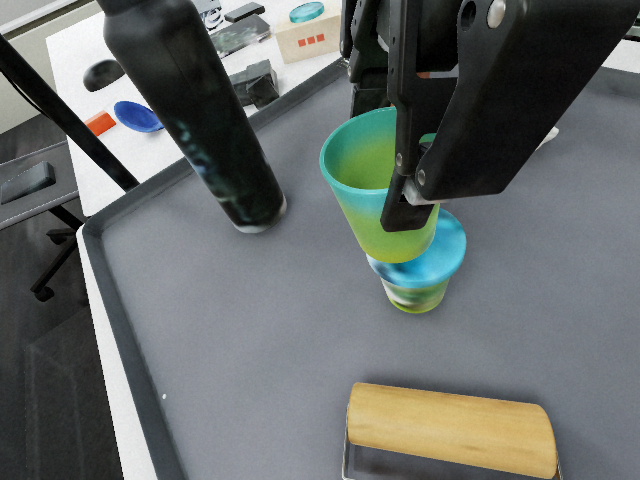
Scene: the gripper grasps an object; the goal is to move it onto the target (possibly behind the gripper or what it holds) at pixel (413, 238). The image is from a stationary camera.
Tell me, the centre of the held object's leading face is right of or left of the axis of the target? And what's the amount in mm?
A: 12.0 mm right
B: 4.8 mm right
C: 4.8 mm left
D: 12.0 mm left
D

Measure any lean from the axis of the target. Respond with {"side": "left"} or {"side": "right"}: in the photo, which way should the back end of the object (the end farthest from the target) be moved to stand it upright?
{"side": "right"}

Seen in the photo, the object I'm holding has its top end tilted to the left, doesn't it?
Yes

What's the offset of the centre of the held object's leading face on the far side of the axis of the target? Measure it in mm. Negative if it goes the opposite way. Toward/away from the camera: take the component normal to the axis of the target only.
-7.9

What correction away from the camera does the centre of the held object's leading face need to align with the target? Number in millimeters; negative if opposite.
7.9
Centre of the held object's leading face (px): [395, 232]
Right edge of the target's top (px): [466, 235]
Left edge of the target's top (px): [364, 240]
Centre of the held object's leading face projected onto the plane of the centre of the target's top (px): [396, 247]
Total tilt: 2.2 degrees
